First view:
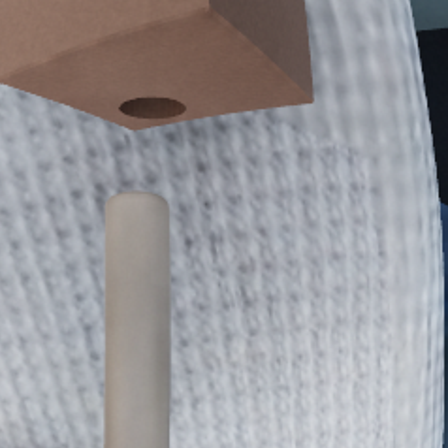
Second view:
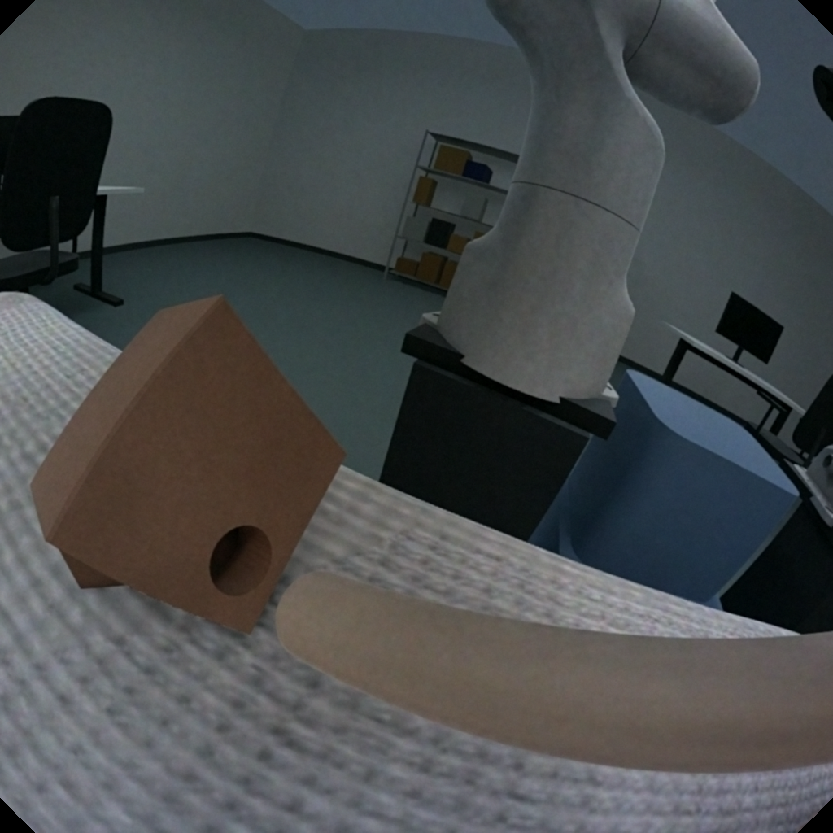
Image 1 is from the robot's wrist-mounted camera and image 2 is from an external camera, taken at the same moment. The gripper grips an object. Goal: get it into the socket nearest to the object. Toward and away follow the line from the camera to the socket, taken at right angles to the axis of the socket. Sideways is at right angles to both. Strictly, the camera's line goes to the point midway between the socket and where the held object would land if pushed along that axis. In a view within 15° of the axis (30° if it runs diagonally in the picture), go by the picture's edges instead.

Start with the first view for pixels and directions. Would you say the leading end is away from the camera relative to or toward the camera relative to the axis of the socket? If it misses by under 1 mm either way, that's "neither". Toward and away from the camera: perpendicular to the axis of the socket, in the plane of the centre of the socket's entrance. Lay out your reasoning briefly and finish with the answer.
The first view: leading end at (137, 198), socket at (152, 108)
The second view: leading end at (306, 611), socket at (242, 561)
Let g be the gap along the axis, d the offset away from the first view's camera, and s the offset to the right in the first view
s ≈ -4.3 mm
In the first view it looks 22.4 mm out along the axis: 0.94 g + 0.35 d + 0.01 s = 22.4
In the second view it looks 1.7 mm across the axis (down is positive): 0.51 d - 0.86 s = 1.7
Solving: g = 25.3 mm, d = -3.9 mm
Answer: toward
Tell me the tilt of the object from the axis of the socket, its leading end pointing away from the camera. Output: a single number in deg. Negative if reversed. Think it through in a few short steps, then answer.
If it were straight, the object would be seen about 78° from end-on
It's seen about 70° from end-on
Its tail end leans 78 - 70 = 8° toward the camera, so its leading end points away from the camera
Answer: 8
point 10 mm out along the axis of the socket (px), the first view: (153, 144)
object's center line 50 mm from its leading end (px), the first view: (137, 402)
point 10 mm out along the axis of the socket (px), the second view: (271, 579)
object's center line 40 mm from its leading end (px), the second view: (556, 690)
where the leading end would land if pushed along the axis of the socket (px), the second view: (221, 557)
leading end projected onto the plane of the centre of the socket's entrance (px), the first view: (135, 103)
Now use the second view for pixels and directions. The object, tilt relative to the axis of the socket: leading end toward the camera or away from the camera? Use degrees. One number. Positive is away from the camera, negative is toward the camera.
7
